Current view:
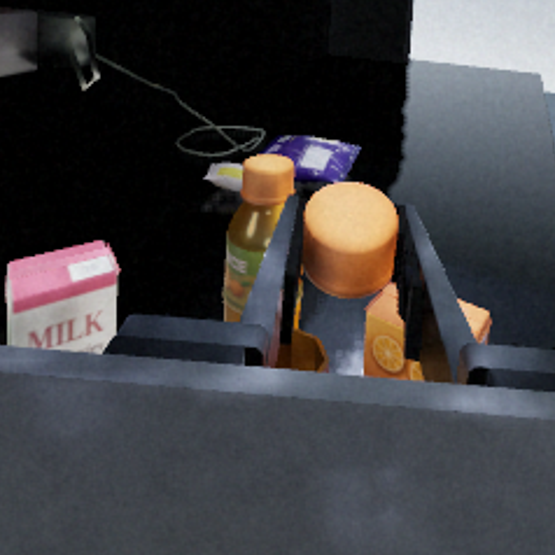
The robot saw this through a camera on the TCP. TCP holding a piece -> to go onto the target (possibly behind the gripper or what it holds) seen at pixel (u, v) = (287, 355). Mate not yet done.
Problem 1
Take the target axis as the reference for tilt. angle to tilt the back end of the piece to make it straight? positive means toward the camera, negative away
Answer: -19°
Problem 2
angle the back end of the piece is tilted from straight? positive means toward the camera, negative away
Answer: +19°
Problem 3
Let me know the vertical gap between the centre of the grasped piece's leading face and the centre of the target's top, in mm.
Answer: 23.0 mm
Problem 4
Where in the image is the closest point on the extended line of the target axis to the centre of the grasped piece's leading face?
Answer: (290, 283)
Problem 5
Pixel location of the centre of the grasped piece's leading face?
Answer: (348, 256)
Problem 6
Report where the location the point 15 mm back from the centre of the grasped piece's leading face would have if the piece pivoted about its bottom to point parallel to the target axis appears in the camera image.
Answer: (350, 213)
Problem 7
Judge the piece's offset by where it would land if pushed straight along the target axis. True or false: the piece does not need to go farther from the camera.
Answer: True
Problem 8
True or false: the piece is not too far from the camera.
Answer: False
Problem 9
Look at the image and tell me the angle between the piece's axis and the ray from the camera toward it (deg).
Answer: 41 degrees
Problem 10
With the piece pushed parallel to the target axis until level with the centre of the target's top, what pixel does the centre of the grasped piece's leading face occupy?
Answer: (344, 321)
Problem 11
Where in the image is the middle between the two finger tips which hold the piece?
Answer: (348, 228)
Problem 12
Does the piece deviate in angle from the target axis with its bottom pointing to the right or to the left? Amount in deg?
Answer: 0 degrees
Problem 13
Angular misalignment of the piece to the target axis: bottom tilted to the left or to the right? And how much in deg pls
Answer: 0 degrees
